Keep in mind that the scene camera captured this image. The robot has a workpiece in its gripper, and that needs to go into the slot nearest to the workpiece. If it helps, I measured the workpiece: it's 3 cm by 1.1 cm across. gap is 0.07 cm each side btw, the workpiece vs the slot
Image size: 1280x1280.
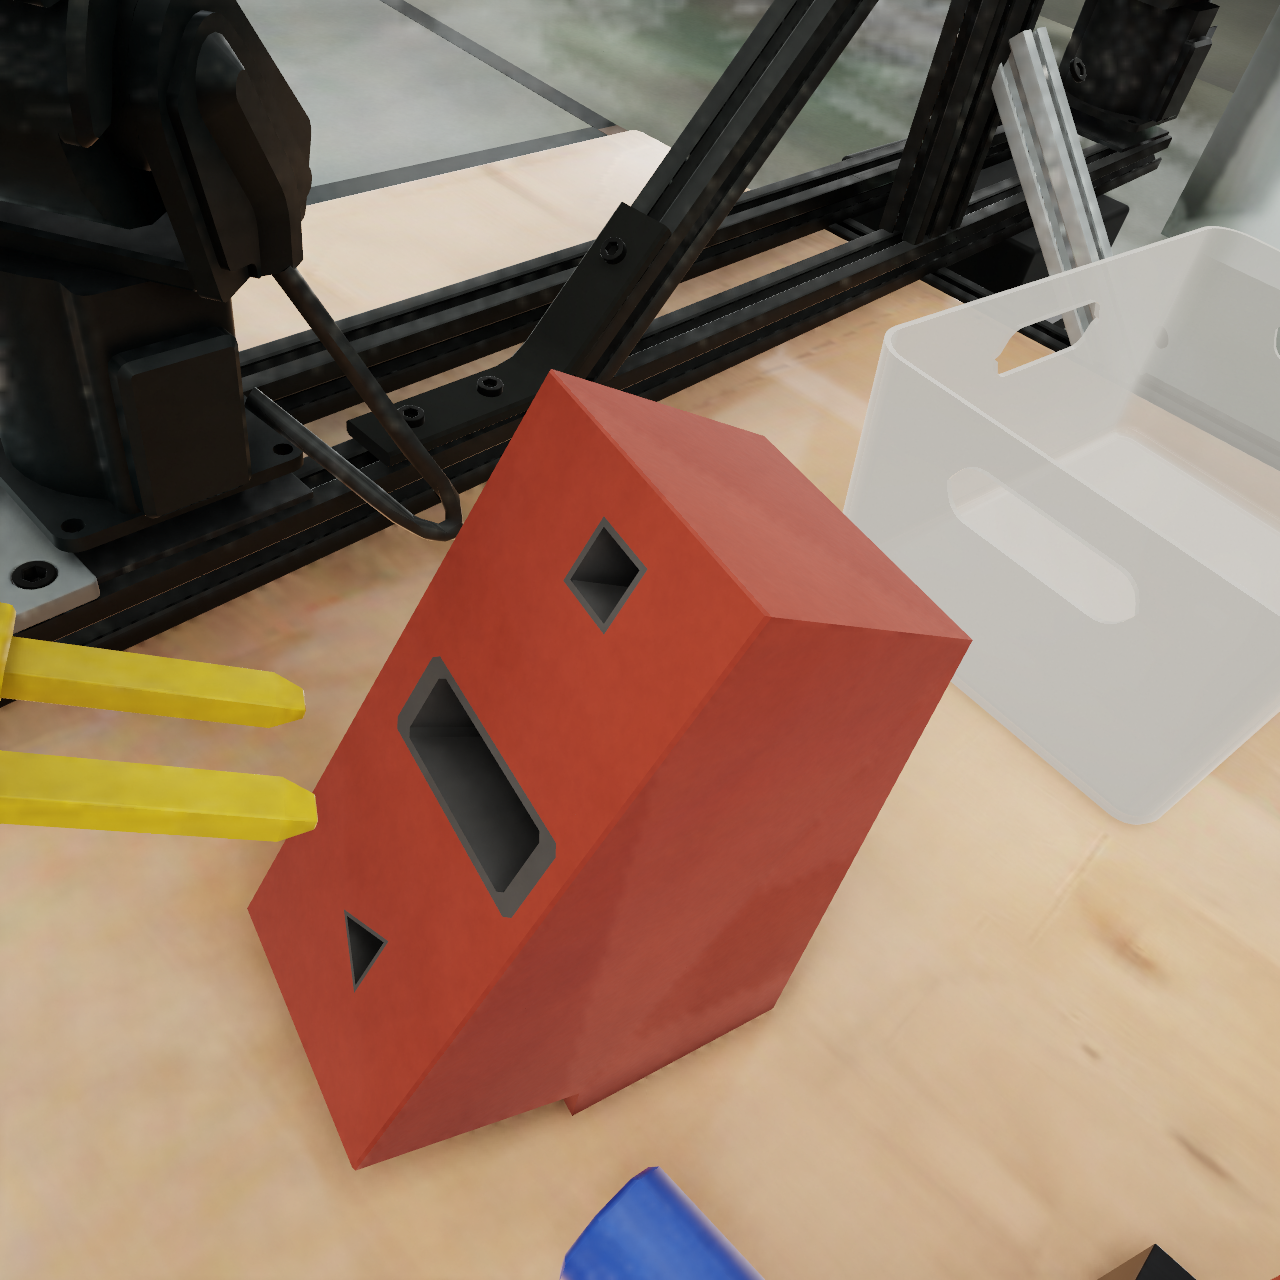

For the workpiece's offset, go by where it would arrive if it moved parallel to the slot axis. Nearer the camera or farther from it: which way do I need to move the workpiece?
Farther from it.
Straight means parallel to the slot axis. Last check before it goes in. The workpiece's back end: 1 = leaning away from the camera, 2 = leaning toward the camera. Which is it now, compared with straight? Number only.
1
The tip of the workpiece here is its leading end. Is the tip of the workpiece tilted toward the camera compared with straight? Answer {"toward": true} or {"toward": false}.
{"toward": true}
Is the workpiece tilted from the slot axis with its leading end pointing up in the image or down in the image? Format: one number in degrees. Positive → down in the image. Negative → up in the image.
8
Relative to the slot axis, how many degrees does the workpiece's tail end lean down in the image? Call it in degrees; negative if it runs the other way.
-8
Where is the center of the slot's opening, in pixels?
(469, 781)
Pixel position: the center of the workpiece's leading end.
(309, 754)
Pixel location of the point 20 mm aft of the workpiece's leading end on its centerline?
(127, 736)
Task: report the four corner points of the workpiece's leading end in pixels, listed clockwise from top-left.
(304, 683), (320, 820), (314, 836), (300, 698)
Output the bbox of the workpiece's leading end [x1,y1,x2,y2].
[300, 683, 320, 836]
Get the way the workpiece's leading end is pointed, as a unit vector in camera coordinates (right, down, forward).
[0.87, 0.15, 0.47]
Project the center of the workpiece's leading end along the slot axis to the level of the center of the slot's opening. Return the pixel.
(488, 750)
